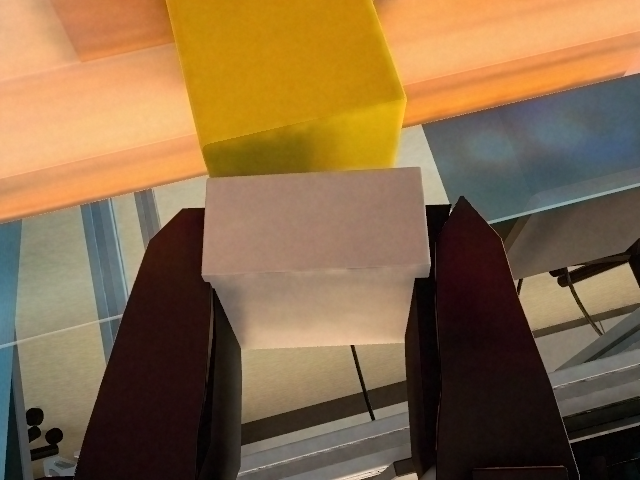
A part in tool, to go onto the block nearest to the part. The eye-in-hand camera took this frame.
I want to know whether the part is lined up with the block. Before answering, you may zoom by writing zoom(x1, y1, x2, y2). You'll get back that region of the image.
zoom(160, 0, 550, 390)
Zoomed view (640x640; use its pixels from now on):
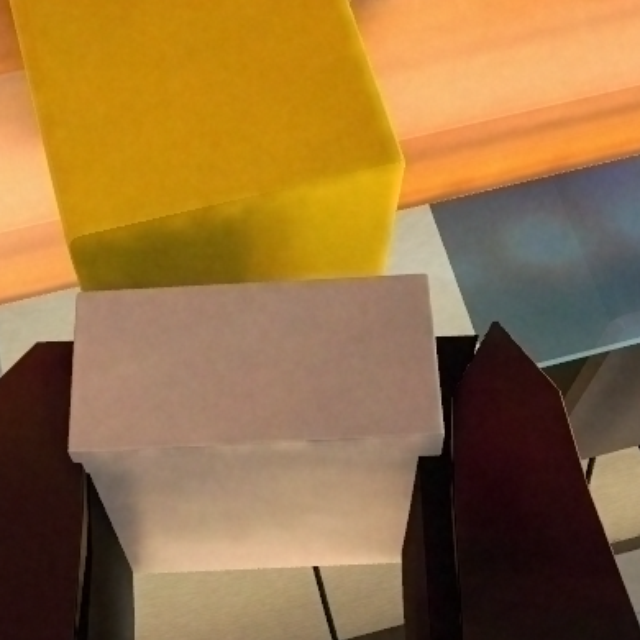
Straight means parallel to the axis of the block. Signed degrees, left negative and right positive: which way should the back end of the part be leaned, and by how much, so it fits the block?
+13°
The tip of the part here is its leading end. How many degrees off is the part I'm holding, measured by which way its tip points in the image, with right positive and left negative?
13°
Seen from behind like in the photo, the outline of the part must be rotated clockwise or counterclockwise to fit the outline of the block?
clockwise
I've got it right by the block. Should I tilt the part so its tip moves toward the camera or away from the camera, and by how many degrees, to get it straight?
Tip toward the camera, 7°
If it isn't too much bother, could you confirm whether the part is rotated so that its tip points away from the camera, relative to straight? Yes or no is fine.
Yes
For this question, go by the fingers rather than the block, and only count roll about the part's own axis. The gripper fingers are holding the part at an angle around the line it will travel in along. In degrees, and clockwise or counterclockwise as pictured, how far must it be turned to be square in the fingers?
2 degrees, clockwise
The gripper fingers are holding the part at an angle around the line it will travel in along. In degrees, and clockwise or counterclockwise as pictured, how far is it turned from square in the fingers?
2 degrees, counterclockwise
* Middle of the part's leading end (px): (263, 365)
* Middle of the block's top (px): (243, 283)
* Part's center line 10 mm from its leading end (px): (265, 465)
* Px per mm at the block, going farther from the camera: 4.7
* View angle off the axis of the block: 64 deg
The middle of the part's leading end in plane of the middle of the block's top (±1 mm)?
No
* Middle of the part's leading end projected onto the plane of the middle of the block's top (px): (239, 284)
